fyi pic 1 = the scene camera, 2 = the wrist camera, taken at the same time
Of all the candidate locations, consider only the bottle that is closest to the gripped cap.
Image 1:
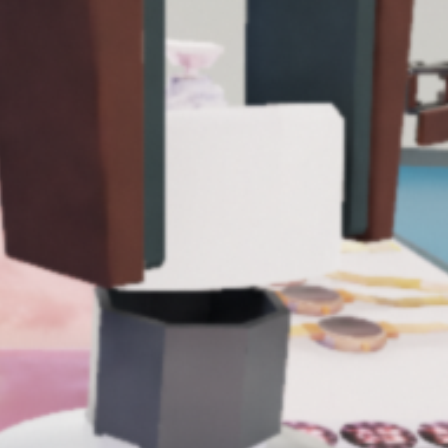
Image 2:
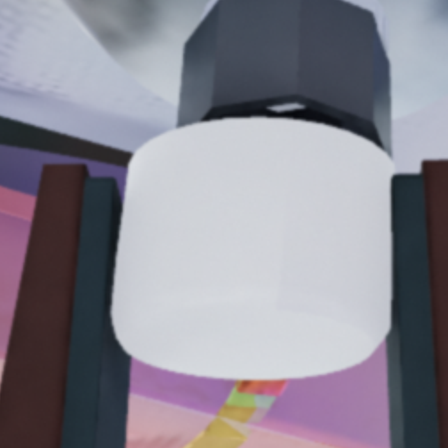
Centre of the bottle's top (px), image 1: [191, 299]
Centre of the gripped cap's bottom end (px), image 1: [220, 273]
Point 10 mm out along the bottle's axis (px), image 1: [196, 216]
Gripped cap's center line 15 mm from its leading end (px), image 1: [212, 143]
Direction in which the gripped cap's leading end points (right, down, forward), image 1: [0.06, 0.99, 0.11]
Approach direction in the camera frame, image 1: [-0.09, 0.97, 0.24]
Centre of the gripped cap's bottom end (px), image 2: [261, 176]
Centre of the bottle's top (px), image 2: [285, 161]
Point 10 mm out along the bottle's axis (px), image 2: [282, 240]
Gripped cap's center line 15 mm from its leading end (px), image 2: [258, 313]
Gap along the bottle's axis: 3.5 mm
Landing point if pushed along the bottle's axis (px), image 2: [262, 149]
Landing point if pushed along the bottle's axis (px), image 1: [218, 302]

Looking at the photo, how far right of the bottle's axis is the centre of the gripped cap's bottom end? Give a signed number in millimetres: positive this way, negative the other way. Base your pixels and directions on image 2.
-2.4

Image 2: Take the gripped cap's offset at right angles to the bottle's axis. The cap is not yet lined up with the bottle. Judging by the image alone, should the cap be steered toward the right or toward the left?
Toward the right

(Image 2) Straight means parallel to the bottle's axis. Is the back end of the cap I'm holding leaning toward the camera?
No.

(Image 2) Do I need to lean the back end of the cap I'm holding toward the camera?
Yes.

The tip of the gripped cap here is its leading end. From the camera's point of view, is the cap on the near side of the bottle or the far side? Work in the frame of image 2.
The near side.

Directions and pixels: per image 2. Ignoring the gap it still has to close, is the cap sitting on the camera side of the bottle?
Yes

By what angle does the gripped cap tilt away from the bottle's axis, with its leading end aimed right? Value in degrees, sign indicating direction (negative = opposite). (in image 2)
-1
